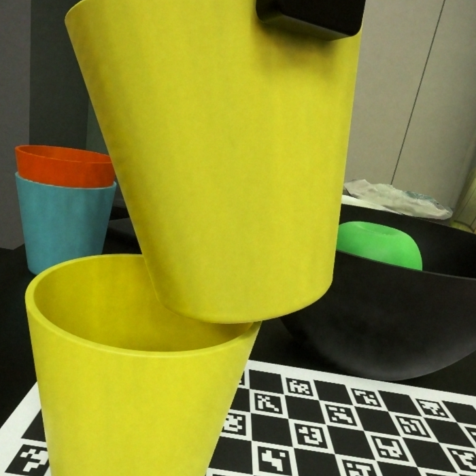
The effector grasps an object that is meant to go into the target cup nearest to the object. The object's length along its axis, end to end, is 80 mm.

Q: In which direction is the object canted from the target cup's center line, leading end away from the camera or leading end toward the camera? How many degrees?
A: away, 1.1 degrees
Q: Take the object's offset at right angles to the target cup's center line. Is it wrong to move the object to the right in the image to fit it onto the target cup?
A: Yes
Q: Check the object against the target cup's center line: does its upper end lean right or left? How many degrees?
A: left, 15.7 degrees
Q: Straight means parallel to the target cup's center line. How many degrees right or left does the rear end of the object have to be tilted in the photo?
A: 15.7° right.
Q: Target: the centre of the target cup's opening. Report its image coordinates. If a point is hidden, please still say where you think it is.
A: (151, 292)
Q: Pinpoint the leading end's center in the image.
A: (243, 283)
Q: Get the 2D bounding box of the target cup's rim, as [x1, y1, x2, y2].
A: [34, 255, 255, 350]
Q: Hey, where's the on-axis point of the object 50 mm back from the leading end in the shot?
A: (226, 128)
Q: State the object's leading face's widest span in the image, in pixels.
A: 174 px
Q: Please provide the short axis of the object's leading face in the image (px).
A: 70 px
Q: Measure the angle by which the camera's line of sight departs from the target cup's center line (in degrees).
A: 65.6 degrees
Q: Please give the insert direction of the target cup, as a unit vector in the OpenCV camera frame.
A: [-0.16, 0.94, 0.31]
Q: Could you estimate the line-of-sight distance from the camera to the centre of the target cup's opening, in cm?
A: 14.4 cm
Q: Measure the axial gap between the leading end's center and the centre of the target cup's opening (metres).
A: 0.0089 m
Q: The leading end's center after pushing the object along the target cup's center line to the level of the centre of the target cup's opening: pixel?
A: (238, 307)
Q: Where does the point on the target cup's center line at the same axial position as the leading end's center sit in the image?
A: (153, 268)
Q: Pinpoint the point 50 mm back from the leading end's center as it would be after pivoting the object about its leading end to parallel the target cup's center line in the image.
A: (272, 129)
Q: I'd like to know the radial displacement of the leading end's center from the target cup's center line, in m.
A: 0.0304 m
